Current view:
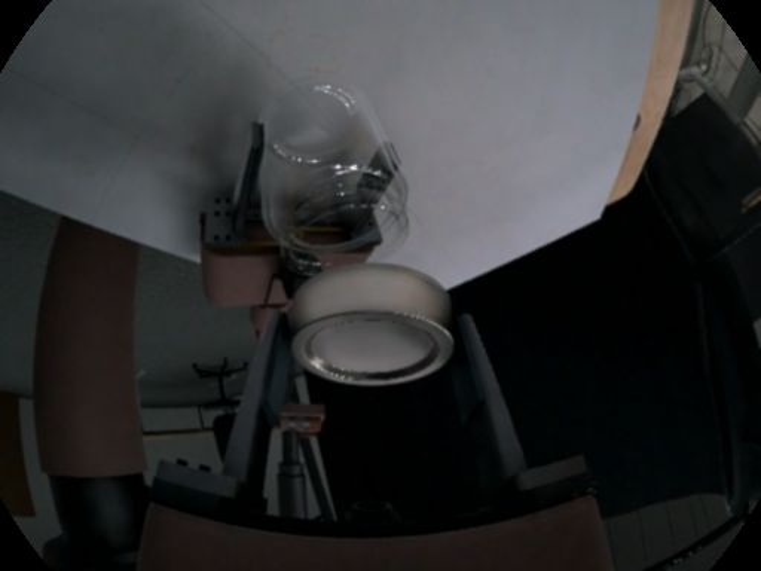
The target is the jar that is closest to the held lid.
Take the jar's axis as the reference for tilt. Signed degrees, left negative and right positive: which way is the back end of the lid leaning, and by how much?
-13°
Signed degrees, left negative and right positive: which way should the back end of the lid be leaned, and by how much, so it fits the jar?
+13°
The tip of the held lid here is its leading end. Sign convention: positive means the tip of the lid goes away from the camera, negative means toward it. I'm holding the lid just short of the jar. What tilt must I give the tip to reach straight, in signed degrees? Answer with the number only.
-18
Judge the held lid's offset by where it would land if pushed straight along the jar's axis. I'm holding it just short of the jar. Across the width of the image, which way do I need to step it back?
To the left.
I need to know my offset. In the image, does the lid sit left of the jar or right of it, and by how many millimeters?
Right of it, 2 mm
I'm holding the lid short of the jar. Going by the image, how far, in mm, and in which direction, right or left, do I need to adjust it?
2 mm, left
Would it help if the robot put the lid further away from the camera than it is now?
No
